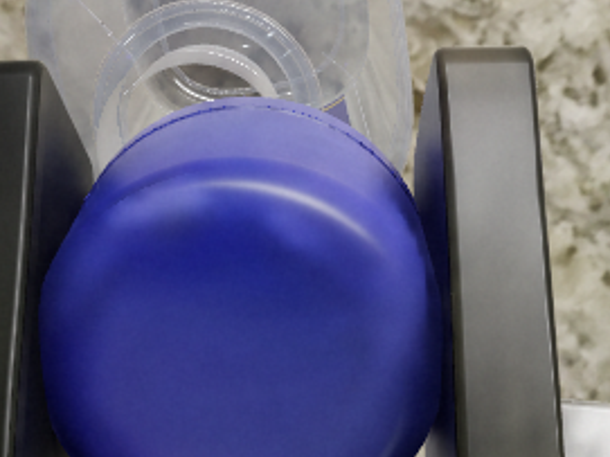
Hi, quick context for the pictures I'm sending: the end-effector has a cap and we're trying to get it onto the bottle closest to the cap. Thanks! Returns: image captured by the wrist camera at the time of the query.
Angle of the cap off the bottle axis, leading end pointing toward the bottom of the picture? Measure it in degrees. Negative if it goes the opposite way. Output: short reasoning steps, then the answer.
Leading end at [250, 270]
20 mm back along its center line: [237, 366]
If it were straight, that would be at [240, 362]
The difference has a component of 4.2 px toward the bottom of the picture
At about 12.69 px/mm, that's 4.2 / 12.69 = 0.3 mm
Its back end leans asin(0.3 / 20) = 1° that way, so its leading end points toward the top of the picture
Final answer: -1
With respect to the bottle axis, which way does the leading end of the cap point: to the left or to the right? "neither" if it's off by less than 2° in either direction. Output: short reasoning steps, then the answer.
Leading end at [250, 270]
20 mm back along its center line: [237, 366]
If it were straight, that would be at [240, 362]
The difference has a component of 3.1 px to the left
At about 13.87 px/mm, that's 3.1 / 13.87 = 0.2 mm
Its back end leans asin(0.2 / 20) = 1° that way, so its leading end points to the right
Final answer: neither
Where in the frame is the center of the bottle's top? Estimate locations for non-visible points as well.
[195, 149]
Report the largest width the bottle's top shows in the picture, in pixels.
202
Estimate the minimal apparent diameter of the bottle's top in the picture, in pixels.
194
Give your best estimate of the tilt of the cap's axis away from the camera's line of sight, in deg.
21
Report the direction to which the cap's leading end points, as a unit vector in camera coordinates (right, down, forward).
[0.06, -0.35, 0.93]
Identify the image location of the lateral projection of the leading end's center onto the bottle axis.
[155, 269]
